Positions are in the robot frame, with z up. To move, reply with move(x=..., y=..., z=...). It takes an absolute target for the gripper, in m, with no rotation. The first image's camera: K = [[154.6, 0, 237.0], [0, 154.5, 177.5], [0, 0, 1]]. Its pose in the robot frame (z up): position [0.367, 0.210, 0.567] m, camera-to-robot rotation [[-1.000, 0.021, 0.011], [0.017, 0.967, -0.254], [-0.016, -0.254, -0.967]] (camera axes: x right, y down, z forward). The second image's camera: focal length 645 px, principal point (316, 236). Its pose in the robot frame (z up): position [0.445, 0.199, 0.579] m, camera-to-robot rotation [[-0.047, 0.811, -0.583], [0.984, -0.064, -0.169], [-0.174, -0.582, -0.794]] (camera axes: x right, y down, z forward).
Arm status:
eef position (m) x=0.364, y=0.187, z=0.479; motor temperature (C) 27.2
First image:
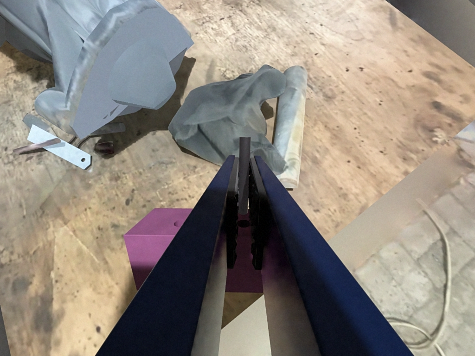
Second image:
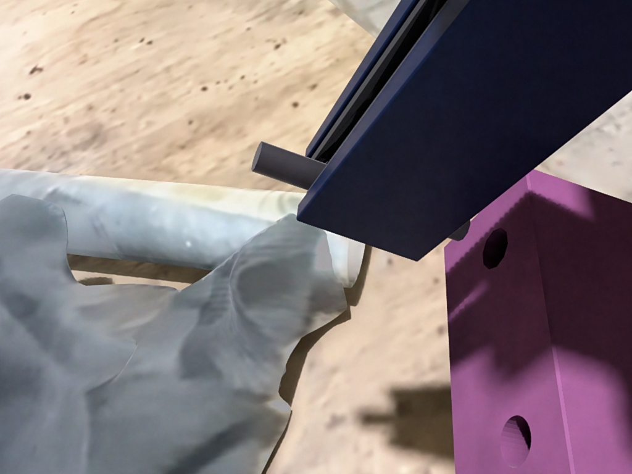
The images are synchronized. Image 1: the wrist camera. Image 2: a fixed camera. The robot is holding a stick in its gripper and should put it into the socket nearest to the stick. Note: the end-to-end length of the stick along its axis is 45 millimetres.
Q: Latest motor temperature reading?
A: 27.2 C
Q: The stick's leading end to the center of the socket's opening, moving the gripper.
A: move(x=0.364, y=0.194, z=0.470)
